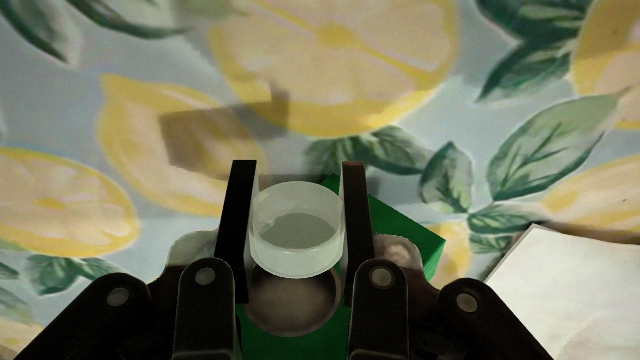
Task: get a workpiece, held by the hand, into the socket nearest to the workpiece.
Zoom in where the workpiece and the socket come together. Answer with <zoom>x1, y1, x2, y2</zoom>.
<zoom>180, 140, 400, 360</zoom>
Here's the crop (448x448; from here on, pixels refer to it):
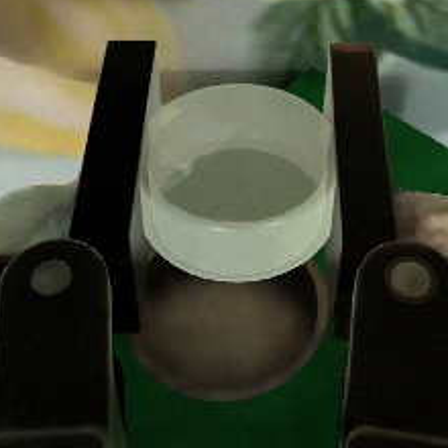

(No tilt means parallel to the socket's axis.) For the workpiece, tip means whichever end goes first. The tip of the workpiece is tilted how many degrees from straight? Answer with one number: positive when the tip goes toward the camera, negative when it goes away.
+7°

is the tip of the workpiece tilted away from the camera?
no

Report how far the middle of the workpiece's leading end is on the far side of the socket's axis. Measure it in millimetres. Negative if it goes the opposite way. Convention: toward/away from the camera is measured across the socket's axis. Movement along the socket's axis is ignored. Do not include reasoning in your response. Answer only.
-2.7

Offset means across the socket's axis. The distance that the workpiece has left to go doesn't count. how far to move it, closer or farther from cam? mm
farther, 2.7 mm

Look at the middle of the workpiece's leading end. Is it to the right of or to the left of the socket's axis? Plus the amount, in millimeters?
2.6 mm right
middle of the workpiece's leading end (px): (238, 208)
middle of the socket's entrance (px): (224, 303)
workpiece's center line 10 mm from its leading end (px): (238, 156)
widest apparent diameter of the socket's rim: 188 px
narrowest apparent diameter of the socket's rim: 164 px
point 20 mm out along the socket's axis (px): (221, 233)
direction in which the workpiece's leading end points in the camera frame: [-0.02, 0.77, 0.64]
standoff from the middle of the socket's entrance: 30.0 mm
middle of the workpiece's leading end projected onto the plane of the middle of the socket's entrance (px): (240, 317)
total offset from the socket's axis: 3.7 mm
